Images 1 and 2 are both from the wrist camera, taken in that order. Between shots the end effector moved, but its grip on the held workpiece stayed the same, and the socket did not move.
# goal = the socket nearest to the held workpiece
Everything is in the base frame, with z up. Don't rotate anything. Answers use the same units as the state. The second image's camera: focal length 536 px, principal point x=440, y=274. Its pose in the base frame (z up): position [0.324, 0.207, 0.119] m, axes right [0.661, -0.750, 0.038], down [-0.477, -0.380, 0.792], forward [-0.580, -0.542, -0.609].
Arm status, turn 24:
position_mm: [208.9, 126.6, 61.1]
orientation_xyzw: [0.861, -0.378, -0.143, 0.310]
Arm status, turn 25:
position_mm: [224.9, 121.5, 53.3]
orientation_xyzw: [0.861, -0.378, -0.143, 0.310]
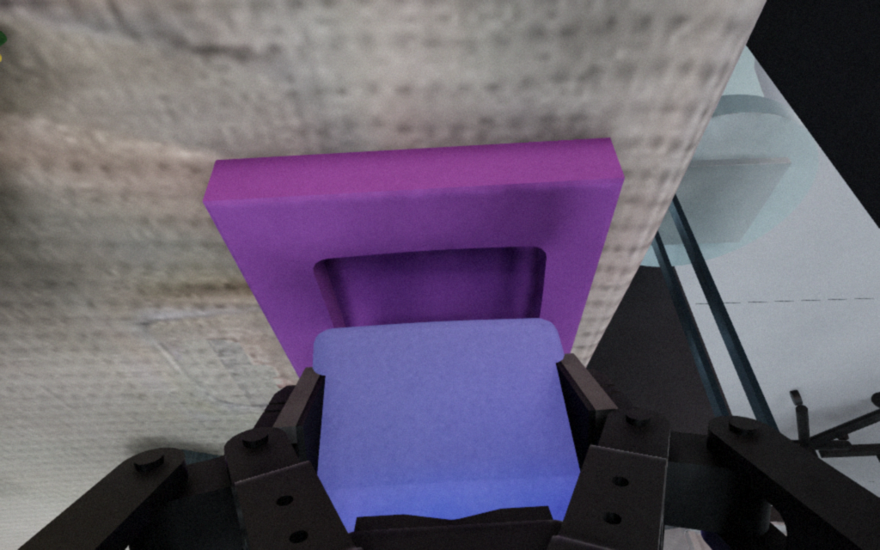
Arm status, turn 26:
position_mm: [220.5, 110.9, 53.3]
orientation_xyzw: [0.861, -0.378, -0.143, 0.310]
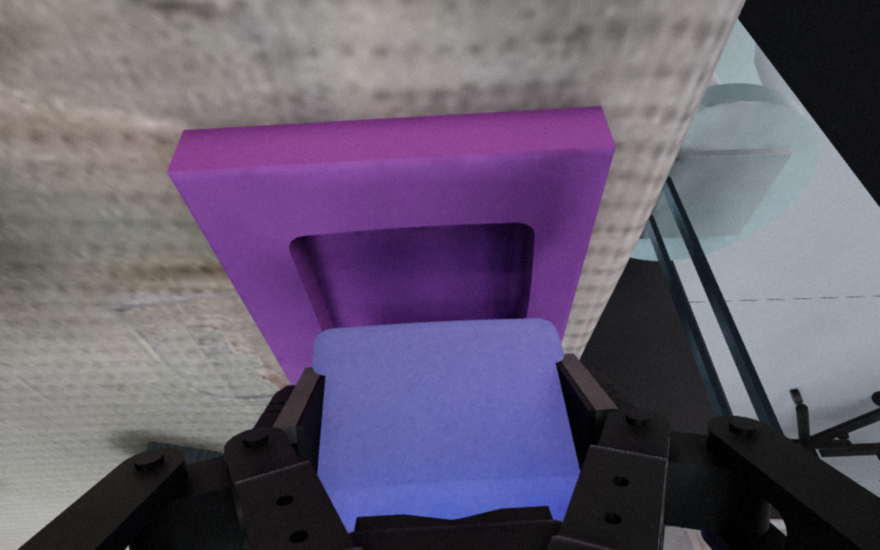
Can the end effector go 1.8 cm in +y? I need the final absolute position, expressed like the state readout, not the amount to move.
[220.5, 128.9, 53.3]
